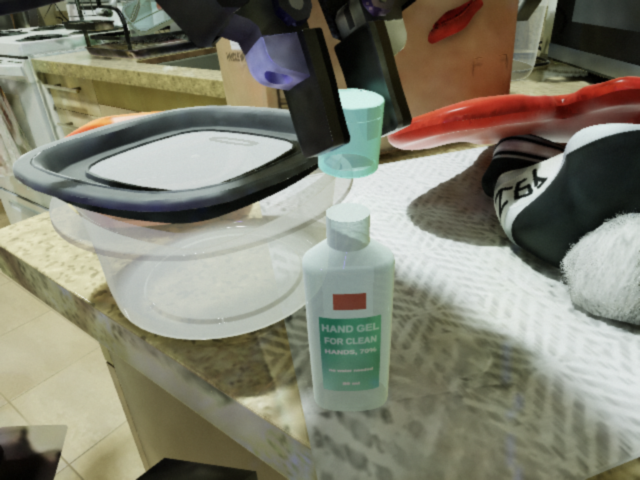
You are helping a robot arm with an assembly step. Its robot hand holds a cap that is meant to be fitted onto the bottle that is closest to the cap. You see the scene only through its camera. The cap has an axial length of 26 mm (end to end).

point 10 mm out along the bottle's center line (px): x=347, y=188
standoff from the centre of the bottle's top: 19 mm
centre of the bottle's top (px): x=347, y=212
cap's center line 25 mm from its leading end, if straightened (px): x=346, y=97
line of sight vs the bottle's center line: 64 degrees
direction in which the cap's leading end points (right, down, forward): [-0.01, 0.82, 0.57]
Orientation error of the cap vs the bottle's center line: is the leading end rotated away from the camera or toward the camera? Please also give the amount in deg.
away, 6 degrees
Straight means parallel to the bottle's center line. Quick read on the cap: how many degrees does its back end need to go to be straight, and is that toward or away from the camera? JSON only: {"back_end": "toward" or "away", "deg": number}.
{"back_end": "away", "deg": 6}
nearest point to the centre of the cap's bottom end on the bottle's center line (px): x=346, y=165
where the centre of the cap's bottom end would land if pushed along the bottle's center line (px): x=349, y=212
